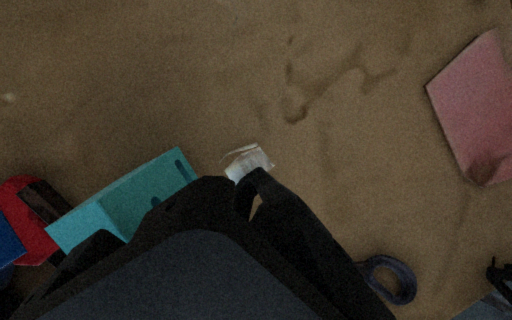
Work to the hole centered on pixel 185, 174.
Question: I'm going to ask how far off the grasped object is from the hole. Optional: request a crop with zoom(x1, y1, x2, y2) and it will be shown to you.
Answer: zoom(150, 140, 310, 300)
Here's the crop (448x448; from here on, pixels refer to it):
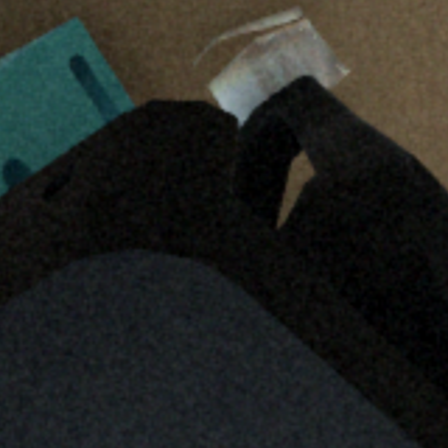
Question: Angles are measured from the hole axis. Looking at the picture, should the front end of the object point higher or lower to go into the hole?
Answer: higher
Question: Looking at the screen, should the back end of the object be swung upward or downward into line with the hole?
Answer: downward
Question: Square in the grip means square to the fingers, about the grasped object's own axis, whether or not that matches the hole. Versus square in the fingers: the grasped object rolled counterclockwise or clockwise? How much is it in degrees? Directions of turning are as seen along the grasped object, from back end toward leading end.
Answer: Clockwise, 7°
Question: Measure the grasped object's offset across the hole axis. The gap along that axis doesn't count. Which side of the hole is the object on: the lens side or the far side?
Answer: the lens side
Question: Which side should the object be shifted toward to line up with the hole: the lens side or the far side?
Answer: the far side
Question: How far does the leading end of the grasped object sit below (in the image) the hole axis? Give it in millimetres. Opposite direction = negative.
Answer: 15.3
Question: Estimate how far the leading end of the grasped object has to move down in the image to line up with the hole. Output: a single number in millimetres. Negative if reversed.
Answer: -15.3
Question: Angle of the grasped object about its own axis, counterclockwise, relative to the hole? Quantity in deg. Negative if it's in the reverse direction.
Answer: 4
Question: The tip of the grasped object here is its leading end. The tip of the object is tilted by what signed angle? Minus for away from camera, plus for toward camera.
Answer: +14°
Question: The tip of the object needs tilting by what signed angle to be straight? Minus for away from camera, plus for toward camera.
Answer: -14°
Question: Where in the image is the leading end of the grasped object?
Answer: [224, 110]
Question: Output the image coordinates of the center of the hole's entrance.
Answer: [99, 96]
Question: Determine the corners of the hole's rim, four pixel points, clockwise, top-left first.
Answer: [65, 62], [79, 51], [130, 129], [119, 143]
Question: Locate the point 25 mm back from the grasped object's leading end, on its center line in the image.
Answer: [324, 50]
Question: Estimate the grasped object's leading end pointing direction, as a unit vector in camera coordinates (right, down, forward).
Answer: [-0.85, 0.52, 0.01]
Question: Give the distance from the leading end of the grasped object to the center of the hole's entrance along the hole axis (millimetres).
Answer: 30.2 mm
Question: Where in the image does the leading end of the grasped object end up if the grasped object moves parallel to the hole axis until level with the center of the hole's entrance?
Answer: [110, 165]
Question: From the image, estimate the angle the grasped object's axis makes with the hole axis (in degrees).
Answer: 15°
